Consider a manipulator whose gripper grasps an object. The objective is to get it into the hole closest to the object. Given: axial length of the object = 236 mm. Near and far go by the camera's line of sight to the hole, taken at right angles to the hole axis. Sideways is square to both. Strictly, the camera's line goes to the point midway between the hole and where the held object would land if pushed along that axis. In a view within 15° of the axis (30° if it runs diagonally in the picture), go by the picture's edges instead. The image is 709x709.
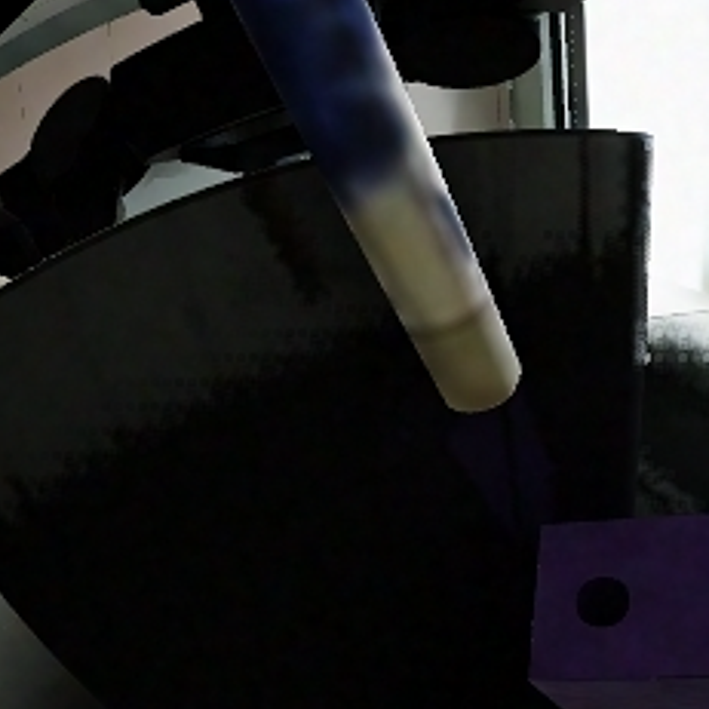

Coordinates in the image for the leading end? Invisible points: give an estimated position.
(486, 390)

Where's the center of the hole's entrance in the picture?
(602, 601)

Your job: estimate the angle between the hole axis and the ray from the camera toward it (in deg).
25°

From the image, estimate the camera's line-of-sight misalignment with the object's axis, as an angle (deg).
55°

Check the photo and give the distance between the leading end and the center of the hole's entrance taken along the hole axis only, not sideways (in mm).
39.9 mm

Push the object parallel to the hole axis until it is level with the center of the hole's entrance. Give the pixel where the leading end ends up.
(578, 576)

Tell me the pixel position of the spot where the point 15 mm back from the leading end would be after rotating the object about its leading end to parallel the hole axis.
(419, 257)

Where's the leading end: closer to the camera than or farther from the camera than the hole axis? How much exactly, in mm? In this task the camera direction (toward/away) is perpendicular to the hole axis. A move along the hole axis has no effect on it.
farther, 5.5 mm

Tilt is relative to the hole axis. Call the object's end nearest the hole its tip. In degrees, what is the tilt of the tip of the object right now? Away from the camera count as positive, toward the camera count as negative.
-5°

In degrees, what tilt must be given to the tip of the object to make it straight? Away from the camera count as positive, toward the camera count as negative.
+5°
